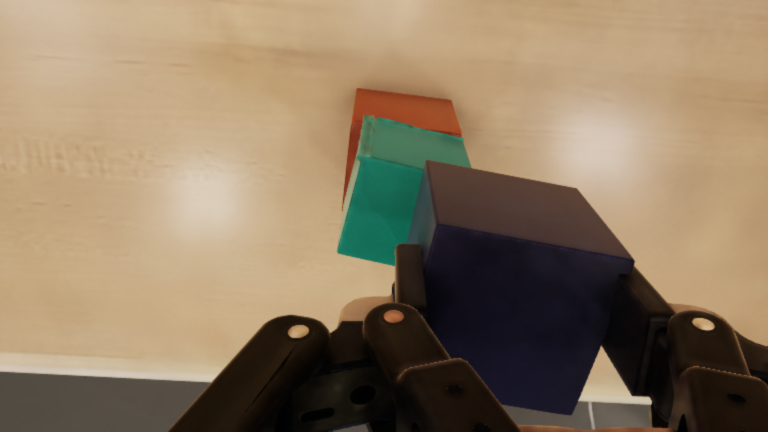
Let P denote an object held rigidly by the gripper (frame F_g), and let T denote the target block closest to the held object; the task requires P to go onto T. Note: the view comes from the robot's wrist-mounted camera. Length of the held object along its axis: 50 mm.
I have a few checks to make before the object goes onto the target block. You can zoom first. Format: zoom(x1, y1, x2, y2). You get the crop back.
zoom(240, 2, 670, 432)
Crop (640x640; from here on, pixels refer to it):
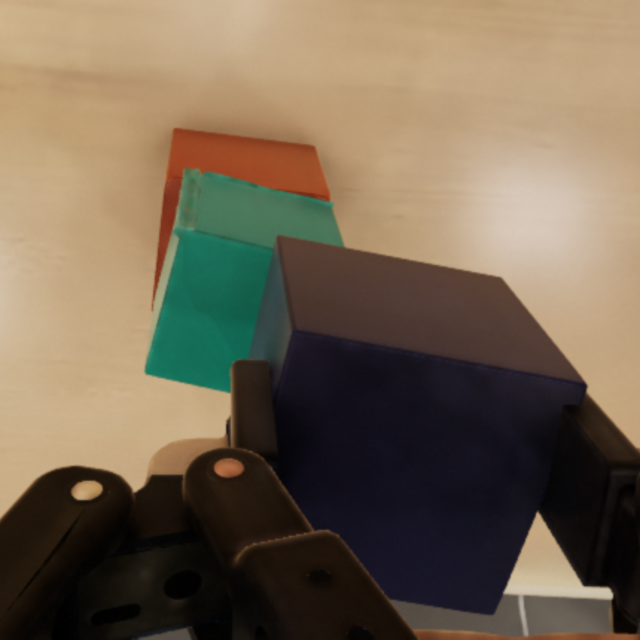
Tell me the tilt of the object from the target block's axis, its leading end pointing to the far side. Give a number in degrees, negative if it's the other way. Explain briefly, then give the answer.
If it were straight, the object would be seen about 32° from end-on
It's seen about 27° from end-on
Its tail end leans 32 - 27 = 5° to the near side, so its leading end points to the far side
Answer: 5
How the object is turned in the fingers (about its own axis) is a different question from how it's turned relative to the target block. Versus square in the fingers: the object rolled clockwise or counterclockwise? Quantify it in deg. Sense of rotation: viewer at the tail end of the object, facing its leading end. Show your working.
Across its leading end, its midline runs from (252, 337) to (467, 377)
Square in the fingers, that would run from (249, 354) to (472, 360)
So it's rolled about 10° clockwise
Answer: Clockwise, 10 degrees
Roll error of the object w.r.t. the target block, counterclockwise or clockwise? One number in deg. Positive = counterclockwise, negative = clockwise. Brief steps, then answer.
Across its leading end, its midline runs from (252, 337) to (467, 377)
Matched to the target block, that would run from (253, 331) to (465, 383)
So it's rolled about 3° counterclockwise
Answer: 3
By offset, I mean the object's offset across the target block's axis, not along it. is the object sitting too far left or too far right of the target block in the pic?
too far right
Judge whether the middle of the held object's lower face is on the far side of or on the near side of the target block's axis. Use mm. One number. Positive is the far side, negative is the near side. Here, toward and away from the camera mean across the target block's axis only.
-4.1
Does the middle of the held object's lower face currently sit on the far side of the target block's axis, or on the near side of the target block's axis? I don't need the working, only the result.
Near side
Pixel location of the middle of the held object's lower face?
(360, 357)
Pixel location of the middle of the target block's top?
(242, 322)
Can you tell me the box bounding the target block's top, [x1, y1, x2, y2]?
[137, 224, 354, 410]
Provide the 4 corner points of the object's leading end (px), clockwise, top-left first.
(276, 233), (502, 276), (436, 468), (230, 432)
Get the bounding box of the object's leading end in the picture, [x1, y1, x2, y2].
[230, 233, 502, 468]
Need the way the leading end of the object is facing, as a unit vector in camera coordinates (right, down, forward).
[0.02, -0.40, 0.92]
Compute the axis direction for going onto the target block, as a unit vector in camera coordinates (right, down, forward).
[0.01, -0.47, 0.88]
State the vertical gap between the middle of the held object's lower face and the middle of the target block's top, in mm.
32.6 mm
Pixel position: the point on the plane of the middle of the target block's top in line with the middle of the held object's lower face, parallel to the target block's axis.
(342, 292)
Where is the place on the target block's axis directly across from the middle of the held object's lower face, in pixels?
(245, 390)
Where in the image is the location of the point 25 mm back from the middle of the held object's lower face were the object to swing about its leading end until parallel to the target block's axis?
(378, 421)
